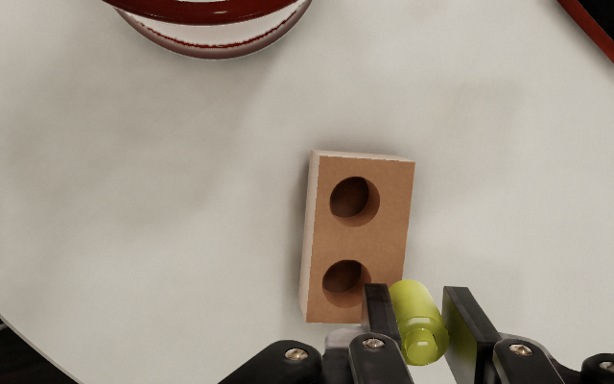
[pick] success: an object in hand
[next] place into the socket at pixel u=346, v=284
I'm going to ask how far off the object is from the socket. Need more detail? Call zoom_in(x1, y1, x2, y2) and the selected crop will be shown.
zoom_in(290, 194, 480, 384)
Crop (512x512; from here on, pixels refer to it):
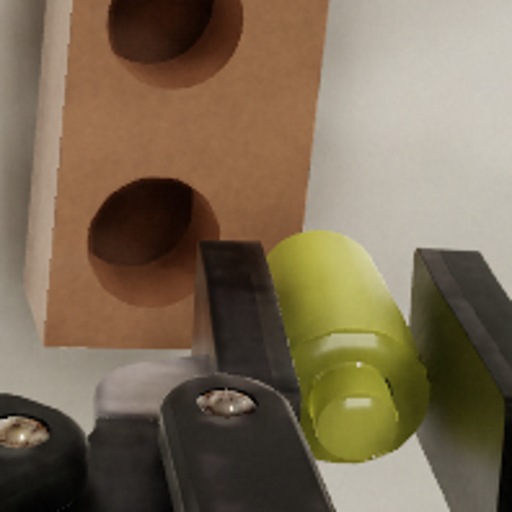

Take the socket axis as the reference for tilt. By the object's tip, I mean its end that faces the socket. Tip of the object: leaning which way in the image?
Right

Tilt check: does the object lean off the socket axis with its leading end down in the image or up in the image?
Up

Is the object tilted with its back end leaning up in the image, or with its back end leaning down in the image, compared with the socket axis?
Down

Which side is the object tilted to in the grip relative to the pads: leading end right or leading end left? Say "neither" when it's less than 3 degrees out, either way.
neither

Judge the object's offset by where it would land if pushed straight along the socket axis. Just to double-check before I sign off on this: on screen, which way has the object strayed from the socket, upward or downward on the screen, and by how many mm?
Upward, 4.3 mm

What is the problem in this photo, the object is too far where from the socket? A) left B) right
B

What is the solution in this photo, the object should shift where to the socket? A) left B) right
A
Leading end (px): [316, 282]
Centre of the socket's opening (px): [154, 242]
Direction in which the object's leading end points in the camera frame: [0.03, -0.35, 0.94]
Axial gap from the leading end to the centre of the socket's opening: 27.9 mm
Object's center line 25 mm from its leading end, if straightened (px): [391, 368]
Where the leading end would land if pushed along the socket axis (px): [254, 210]
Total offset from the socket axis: 15.6 mm
